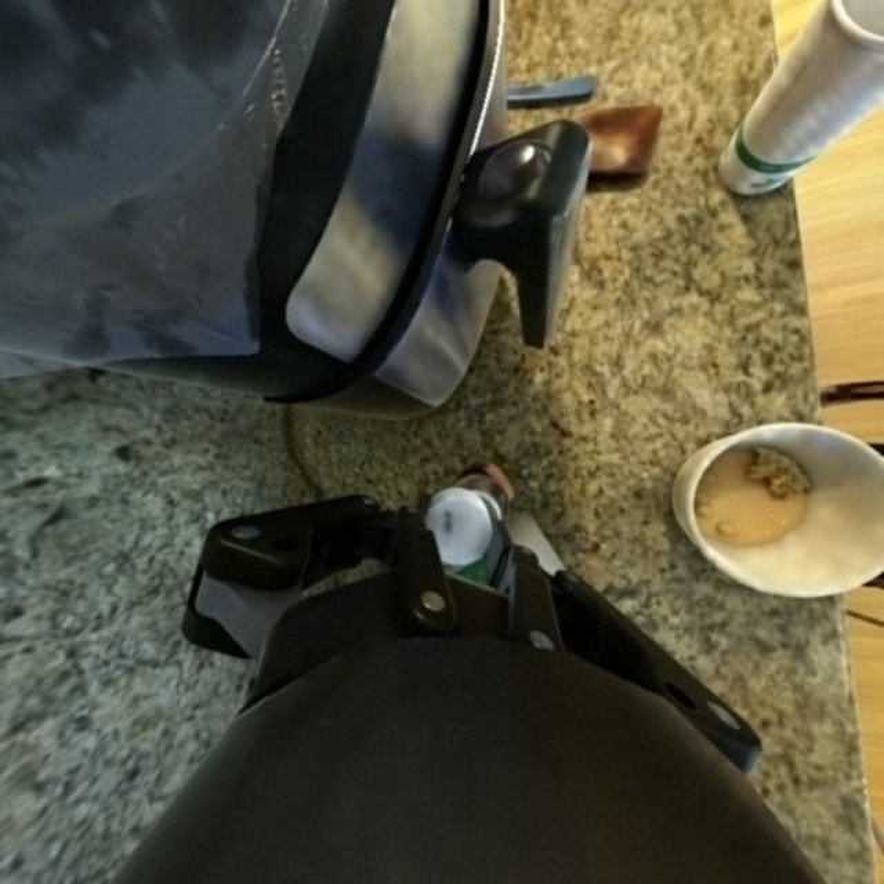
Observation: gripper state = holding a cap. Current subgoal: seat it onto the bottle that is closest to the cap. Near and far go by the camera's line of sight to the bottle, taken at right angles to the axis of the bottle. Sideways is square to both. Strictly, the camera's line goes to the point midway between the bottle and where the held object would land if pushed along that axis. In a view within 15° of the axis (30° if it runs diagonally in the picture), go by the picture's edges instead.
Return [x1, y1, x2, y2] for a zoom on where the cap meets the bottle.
[390, 450, 530, 590]
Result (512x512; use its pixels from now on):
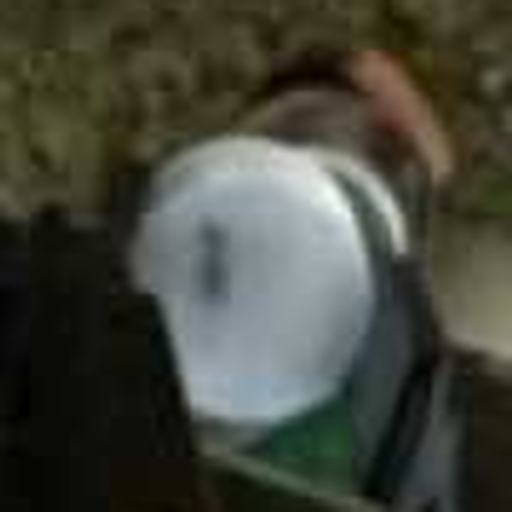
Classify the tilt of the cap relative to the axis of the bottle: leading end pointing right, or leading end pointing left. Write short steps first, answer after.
Leading end at [240, 255]
10 mm back along its center line: [242, 277]
If it were straight, that would be at [228, 273]
The difference has a component of 13.8 px right
At about 6.31 px/mm, that's 13.8 / 6.31 = 2.2 mm
Its back end leans asin(2.2 / 10) = 13° that way, so its leading end points left
Answer: Left
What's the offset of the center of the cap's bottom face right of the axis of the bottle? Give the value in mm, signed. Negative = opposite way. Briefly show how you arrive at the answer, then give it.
Leading end at [240, 255], bottle at [300, 263]
Gap along the axis ≈ 9.5 mm
Pushed straight on, it lands at [250, 239]
Its miss has a component of 55.5 px left
Scale that way ≈ 5.68 px/mm
Offset = 55.5 / 5.68 = 9.8 mm
Answer: -9.8
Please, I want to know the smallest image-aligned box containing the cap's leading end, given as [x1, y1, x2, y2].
[121, 136, 359, 372]
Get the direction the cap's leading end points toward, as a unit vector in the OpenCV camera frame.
[0.02, -0.06, 1.00]
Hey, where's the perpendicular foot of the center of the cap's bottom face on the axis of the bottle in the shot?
[293, 280]
